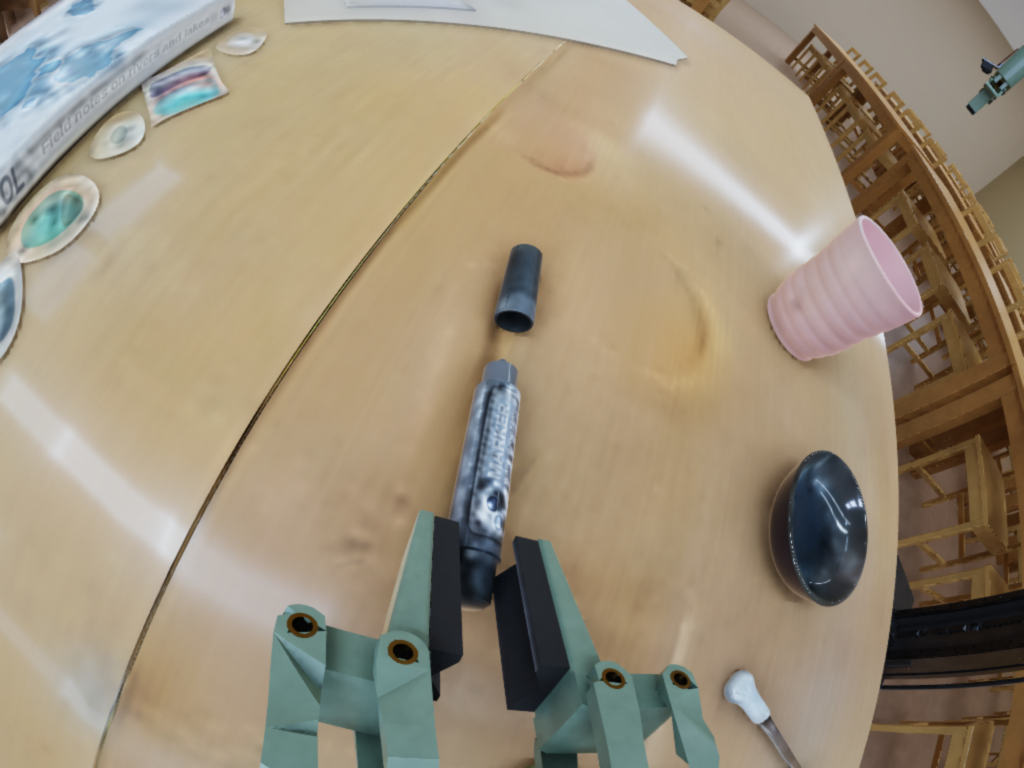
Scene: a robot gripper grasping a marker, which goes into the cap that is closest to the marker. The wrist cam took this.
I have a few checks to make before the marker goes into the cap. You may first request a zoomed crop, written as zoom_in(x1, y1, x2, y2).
zoom_in(390, 230, 650, 490)
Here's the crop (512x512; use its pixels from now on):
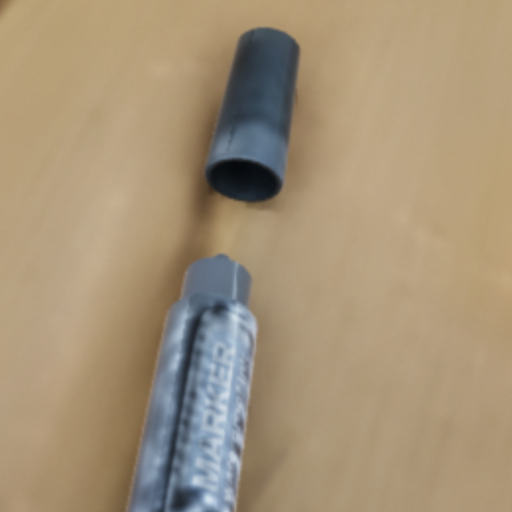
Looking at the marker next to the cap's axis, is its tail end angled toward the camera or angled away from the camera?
toward
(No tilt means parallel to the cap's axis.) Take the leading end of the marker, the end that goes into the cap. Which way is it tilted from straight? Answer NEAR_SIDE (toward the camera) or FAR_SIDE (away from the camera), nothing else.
FAR_SIDE
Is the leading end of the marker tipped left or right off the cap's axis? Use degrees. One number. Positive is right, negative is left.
-1
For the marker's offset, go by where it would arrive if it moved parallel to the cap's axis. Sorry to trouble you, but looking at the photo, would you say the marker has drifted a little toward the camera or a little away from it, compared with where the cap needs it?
toward
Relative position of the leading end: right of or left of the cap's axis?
left
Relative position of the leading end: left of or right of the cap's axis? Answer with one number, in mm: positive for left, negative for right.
2
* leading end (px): (222, 256)
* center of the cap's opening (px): (243, 180)
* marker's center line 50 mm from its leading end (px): (191, 449)
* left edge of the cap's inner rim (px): (209, 174)
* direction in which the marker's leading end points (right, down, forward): [0.10, -0.75, 0.65]
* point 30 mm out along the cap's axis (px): (222, 293)
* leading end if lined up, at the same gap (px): (228, 261)
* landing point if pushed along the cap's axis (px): (238, 175)
